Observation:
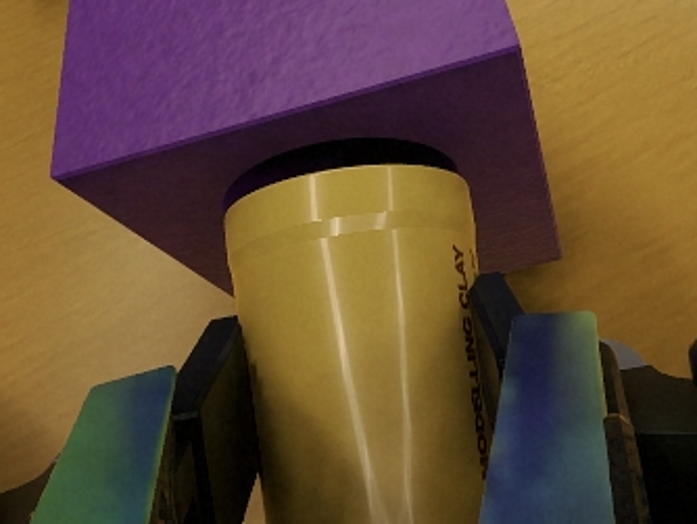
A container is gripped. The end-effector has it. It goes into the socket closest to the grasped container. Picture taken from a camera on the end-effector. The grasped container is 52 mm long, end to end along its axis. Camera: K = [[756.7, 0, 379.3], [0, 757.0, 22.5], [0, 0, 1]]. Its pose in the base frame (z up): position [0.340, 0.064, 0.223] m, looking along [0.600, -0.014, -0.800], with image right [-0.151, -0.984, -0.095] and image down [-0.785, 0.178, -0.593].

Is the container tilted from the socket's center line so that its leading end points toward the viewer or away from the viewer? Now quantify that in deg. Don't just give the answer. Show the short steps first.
If it were straight, the container would be seen about 66° from end-on
It's seen about 74° from end-on
Its back end leans 74 - 66 = 8° away from the viewer, so its leading end points toward the viewer
=> toward, 8 degrees
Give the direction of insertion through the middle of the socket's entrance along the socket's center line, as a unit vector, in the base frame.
[1.00, 0.01, 0.00]
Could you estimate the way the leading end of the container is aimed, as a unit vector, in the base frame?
[0.99, -0.01, 0.14]
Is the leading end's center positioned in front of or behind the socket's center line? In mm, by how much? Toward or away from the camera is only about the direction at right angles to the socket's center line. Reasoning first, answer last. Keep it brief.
Leading end at x=348, y=206, socket at x=344, y=198
Gap along the axis ≈ 6.9 mm
Pushed straight in, it lands at x=343, y=173
Its miss has a component of 24.9 px toward the viewer
Scale that way ≈ 2.21 px/mm
Offset = 24.9 / 2.21 = 11.3 mm
=> in front, 11.3 mm
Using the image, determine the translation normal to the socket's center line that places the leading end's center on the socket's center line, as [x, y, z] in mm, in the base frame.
[0.0, 1.5, -11.2]
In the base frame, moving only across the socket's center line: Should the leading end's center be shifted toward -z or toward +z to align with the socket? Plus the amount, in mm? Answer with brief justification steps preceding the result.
Move to the right ≈ -0.7 mm, along [0.01, -1.00, -0.07]
Move away from the viewer ≈ 11.3 mm, along [0.00, 0.07, -1.00]
z: -0.7 × -0.07 + 11.3 × -1.0 = -11.3 mm
=> -z, 11.3 mm
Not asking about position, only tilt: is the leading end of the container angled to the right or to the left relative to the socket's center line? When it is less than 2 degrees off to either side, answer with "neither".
neither
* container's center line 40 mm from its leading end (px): x=380, y=449
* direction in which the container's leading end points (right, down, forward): [-0.15, -0.86, 0.48]
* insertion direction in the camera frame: [-0.16, -0.78, 0.60]
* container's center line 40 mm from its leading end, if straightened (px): x=383, y=446
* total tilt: 8 degrees
